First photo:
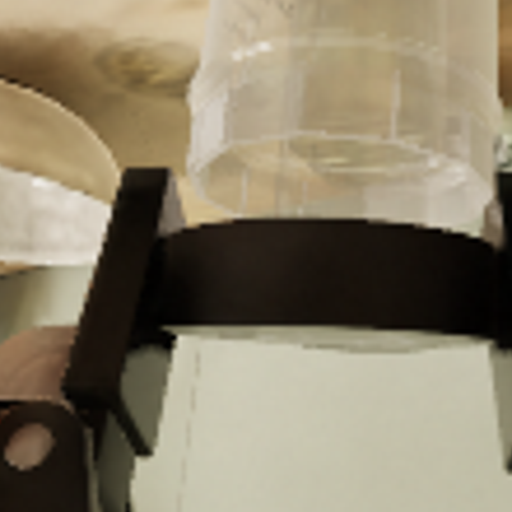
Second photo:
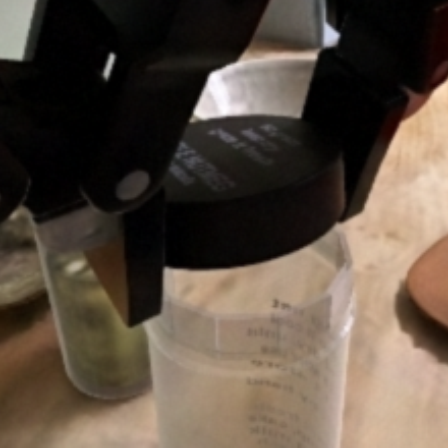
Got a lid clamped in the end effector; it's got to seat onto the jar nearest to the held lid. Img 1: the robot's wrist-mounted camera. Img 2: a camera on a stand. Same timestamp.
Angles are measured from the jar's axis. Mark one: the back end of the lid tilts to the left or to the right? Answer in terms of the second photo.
left

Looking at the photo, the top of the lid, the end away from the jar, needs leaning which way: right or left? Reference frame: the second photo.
right

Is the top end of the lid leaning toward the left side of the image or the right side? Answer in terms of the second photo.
Left side

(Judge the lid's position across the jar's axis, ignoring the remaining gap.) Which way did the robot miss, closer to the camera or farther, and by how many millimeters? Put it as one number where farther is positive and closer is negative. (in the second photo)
+7.4 mm

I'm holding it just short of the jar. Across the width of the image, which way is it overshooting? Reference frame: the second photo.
To the left.

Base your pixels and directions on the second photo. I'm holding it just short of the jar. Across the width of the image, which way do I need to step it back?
To the right.

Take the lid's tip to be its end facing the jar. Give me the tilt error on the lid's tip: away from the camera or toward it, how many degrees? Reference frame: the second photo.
Toward the camera, 5°

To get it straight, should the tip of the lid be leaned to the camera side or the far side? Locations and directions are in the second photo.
Lean it 5° to the far side.

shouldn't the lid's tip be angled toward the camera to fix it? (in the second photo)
no
